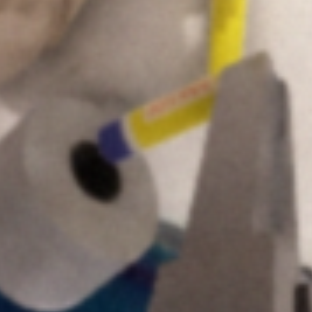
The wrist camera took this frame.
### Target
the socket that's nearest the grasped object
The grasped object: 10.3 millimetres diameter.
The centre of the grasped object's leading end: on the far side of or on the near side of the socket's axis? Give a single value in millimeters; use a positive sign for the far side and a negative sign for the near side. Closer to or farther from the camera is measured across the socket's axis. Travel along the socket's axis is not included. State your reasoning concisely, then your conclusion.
Leading end at (102, 147), socket at (96, 170)
Gap along the axis ≈ 6.7 mm
Pushed straight in, it lands at (85, 161)
Its miss has a component of 3.8 px to the near side
Scale that way ≈ 2.41 px/mm
Offset = 3.8 / 2.41 = 1.6 mm
=> -1.6
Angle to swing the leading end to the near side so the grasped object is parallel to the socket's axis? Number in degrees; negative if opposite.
-8
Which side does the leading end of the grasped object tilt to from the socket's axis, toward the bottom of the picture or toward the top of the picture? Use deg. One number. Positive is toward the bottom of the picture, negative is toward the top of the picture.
-15
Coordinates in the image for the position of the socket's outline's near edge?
(81, 184)
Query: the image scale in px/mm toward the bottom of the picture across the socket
3.8
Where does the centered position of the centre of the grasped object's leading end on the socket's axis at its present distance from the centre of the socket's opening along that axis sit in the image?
(113, 156)
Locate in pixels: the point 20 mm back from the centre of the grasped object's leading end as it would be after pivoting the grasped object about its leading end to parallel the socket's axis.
(154, 102)
